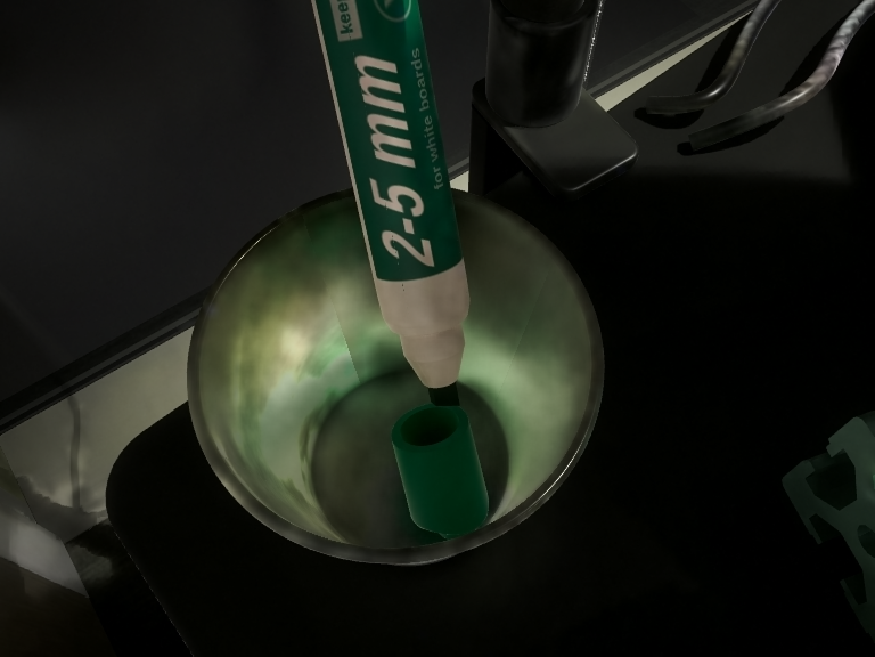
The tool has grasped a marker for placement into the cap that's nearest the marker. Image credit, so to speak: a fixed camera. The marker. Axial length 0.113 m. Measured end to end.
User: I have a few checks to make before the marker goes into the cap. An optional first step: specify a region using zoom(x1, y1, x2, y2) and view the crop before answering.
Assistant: zoom(310, 270, 540, 500)
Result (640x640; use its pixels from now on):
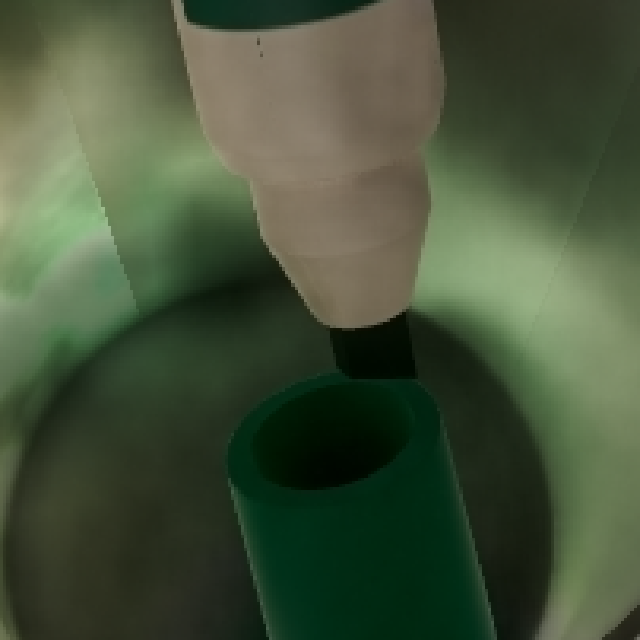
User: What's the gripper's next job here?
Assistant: Swing the marker's back end 3.4 degrees left and 5.7 degrees toward the camera, pivoting on its leading end. Shift the marker 4.9 mm left and 3.3 mm away from the camera. Then slide it straight in.
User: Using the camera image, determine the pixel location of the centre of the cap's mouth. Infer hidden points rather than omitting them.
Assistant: x=332, y=435
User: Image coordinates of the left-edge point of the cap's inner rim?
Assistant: x=250, y=458
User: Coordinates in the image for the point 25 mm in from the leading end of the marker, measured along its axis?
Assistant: x=323, y=58
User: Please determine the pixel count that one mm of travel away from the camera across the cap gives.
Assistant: 8.1
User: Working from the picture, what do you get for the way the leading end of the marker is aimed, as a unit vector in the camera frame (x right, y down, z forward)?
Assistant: [0.18, 0.90, 0.40]
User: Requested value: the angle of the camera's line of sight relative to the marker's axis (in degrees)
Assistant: 60.7 degrees
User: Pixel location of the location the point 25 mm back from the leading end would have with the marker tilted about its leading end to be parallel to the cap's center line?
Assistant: x=306, y=78
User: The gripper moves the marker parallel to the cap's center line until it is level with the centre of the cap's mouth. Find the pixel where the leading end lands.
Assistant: x=403, y=442
